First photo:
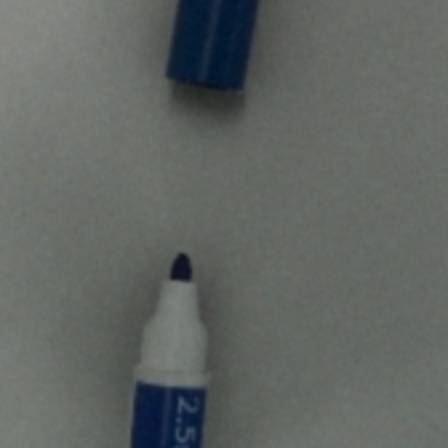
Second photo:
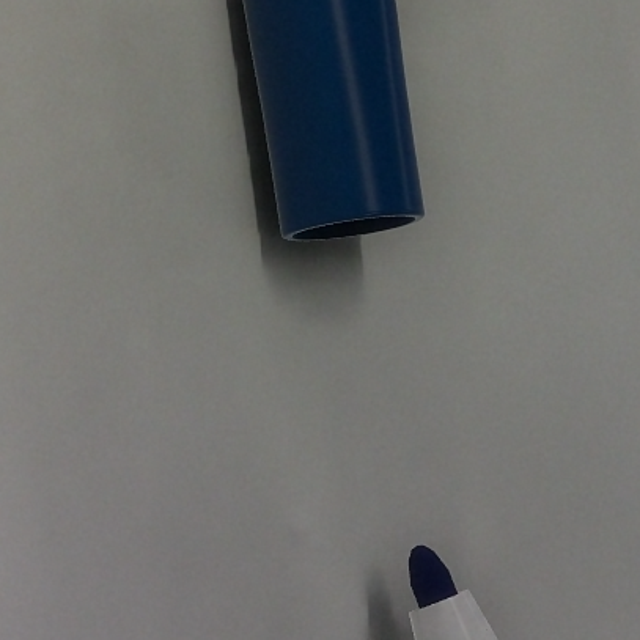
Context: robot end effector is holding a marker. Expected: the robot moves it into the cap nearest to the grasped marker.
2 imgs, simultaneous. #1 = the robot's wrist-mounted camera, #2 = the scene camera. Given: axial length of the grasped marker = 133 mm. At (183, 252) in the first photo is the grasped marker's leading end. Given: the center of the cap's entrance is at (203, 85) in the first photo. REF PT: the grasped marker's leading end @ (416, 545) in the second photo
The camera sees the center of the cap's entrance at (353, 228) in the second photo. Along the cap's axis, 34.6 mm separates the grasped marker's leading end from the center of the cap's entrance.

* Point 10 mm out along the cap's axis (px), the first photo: (195, 133)
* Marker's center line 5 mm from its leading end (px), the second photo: (435, 591)
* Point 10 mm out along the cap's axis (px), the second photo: (366, 317)
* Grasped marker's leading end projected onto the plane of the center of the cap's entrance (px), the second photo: (368, 227)
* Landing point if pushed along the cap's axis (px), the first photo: (212, 86)
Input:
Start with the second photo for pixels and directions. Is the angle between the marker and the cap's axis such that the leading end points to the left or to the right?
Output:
Left
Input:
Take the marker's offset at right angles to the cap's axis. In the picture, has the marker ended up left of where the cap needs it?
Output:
No
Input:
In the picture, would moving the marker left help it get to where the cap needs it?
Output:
Yes
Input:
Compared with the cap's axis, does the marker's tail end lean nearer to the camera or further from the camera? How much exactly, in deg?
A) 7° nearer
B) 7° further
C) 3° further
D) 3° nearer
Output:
A
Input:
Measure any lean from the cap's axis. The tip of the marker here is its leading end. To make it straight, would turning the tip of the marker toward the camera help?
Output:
Yes
